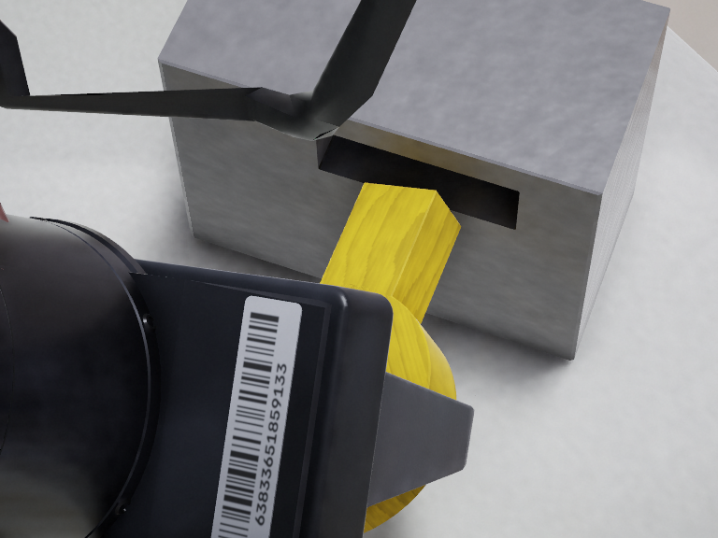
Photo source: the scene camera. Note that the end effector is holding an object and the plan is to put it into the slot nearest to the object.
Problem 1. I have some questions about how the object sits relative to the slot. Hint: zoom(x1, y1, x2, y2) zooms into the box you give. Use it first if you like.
zoom(210, 40, 600, 430)
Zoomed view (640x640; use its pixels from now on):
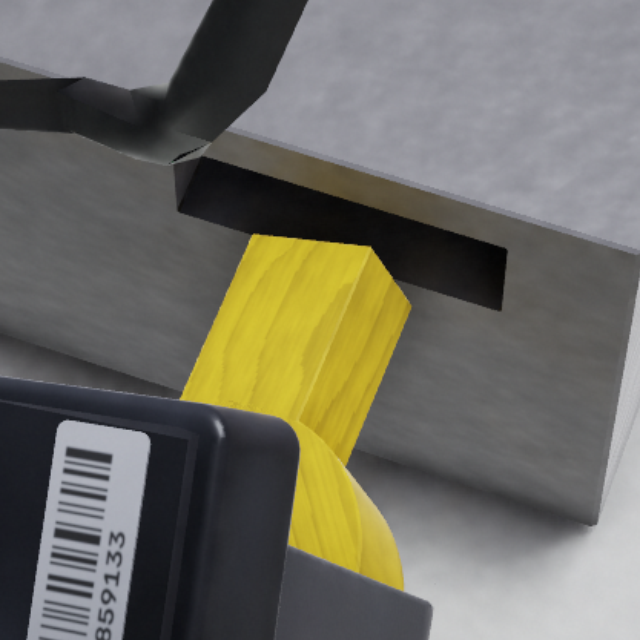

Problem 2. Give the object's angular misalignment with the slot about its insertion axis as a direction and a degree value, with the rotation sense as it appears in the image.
anticlockwise 24 deg

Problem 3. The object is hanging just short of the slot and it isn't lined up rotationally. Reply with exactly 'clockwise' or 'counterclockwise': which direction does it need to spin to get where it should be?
clockwise

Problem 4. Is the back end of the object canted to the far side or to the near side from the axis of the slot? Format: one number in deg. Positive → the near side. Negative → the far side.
-4

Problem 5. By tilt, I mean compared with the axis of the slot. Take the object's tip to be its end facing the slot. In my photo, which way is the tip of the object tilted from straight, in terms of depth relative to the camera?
Toward the camera

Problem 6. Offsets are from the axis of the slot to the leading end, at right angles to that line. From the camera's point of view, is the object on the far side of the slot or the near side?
The far side

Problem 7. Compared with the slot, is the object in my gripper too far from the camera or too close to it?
It's too far from the camera.

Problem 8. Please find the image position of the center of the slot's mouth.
(337, 229)

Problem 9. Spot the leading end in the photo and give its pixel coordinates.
(332, 269)

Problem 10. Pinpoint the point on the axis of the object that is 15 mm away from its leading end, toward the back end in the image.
(290, 367)

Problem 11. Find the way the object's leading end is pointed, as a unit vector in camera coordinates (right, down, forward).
[0.37, -0.85, 0.39]

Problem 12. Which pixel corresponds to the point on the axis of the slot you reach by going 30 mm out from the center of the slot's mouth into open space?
(255, 424)

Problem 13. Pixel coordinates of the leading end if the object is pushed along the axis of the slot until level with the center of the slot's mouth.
(342, 246)

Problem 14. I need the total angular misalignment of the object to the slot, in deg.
4°
